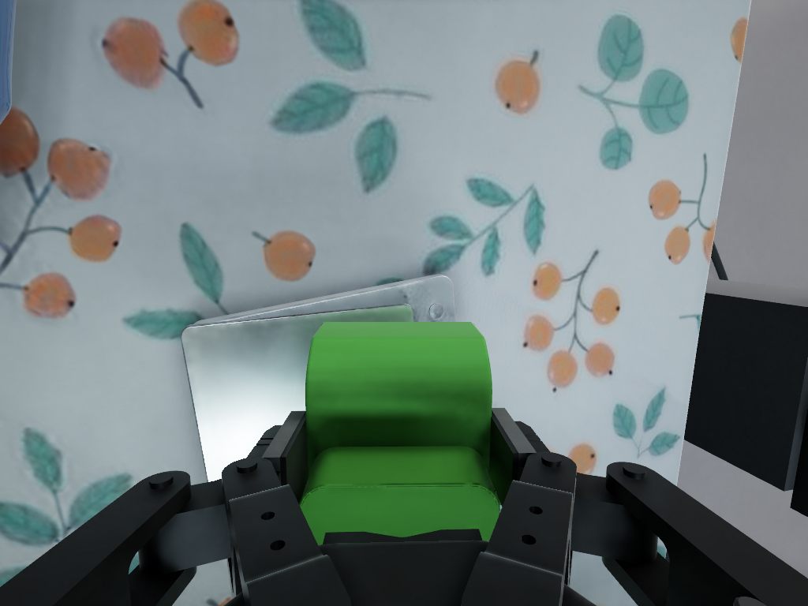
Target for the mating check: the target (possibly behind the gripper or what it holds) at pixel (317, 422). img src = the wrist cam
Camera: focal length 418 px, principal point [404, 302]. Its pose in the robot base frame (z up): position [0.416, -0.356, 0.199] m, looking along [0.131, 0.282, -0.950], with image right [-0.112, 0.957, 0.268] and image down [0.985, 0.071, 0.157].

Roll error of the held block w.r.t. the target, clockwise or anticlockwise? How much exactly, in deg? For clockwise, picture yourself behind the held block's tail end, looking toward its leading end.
5° clockwise
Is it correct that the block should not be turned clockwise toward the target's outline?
Yes
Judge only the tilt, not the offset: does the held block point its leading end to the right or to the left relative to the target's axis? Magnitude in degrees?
14° right
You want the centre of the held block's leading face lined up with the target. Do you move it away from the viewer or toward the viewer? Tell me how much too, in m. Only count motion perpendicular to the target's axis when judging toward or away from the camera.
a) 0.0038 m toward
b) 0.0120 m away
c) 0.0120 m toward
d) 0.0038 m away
d
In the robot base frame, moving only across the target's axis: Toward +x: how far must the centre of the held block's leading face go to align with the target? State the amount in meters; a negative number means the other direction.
0.0195
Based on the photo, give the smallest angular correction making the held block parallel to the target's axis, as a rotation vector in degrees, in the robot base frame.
[-14, -2, 0]
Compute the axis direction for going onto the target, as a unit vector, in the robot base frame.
[0.00, 0.00, -1.00]
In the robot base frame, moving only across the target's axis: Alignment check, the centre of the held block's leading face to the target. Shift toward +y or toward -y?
-y
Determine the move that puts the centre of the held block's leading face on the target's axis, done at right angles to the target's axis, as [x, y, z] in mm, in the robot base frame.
[19.5, -31.0, 0.0]
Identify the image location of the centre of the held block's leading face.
[398, 393]
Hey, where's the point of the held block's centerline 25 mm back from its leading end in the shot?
[398, 420]
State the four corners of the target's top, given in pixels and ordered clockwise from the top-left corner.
[177, 327], [414, 297], [429, 498], [218, 552]
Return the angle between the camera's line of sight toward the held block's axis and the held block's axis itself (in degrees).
22
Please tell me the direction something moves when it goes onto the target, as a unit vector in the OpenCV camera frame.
[-0.27, -0.16, 0.95]
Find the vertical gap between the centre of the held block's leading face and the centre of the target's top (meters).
0.0145
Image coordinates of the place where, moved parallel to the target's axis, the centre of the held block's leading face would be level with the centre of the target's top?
[390, 381]
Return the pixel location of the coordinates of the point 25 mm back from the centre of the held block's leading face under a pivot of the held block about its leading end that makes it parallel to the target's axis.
[415, 418]
